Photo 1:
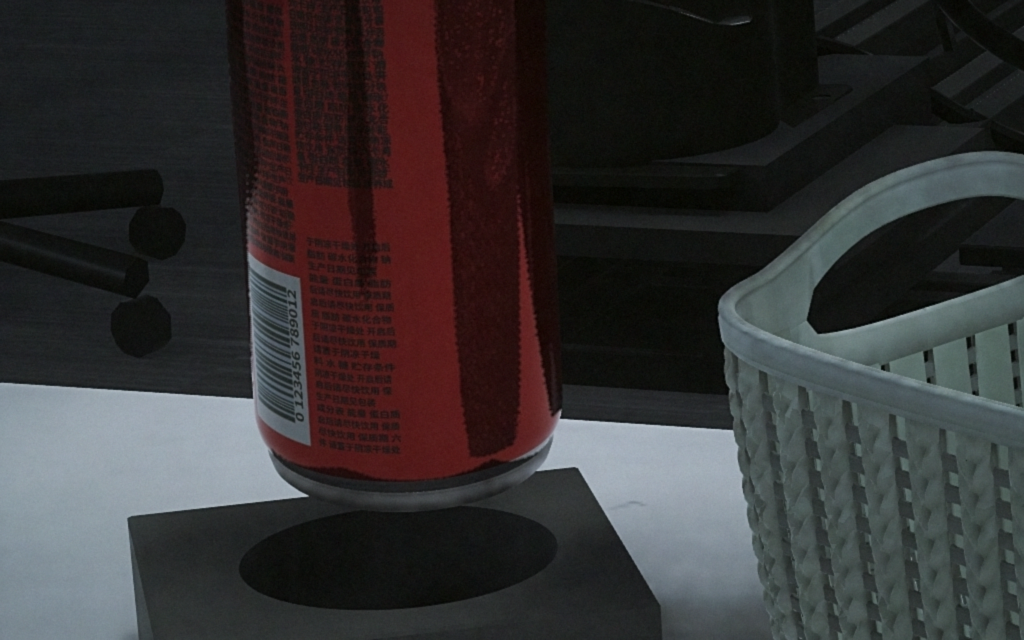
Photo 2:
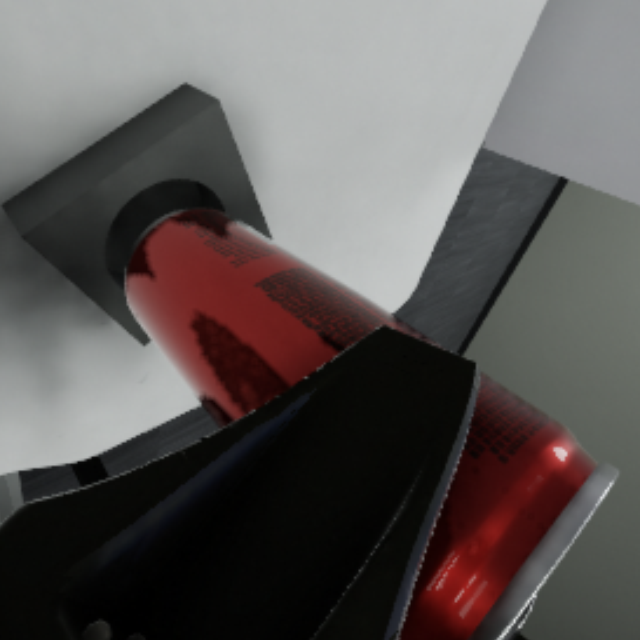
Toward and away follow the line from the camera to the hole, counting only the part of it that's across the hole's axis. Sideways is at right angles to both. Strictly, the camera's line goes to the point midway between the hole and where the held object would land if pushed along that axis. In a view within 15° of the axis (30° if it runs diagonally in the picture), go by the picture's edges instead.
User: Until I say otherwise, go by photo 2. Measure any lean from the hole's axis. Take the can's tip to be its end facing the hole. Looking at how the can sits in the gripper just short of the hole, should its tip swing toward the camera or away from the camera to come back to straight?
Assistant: Its tip should swing 8° toward the camera.
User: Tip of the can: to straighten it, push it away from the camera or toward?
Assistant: Toward
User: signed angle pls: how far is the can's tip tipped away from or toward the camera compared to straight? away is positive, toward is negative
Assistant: +8°
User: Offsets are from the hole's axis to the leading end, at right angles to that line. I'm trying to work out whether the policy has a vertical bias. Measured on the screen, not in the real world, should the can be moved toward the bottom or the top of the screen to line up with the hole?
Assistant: Top
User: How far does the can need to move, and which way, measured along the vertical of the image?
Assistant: 3.3 mm toward the top
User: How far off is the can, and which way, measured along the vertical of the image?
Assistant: 3.3 mm toward the bottom
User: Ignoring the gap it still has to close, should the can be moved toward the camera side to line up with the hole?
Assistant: No
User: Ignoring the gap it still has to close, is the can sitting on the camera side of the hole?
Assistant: Yes
